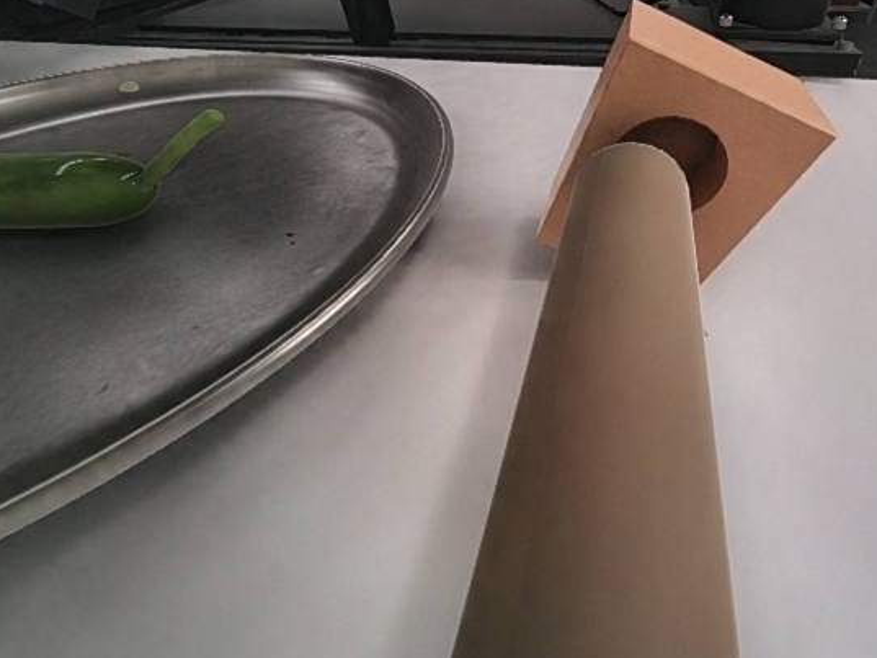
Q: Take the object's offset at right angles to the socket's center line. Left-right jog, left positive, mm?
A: -8.6 mm

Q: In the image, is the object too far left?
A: Yes

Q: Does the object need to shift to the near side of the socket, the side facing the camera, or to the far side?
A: far
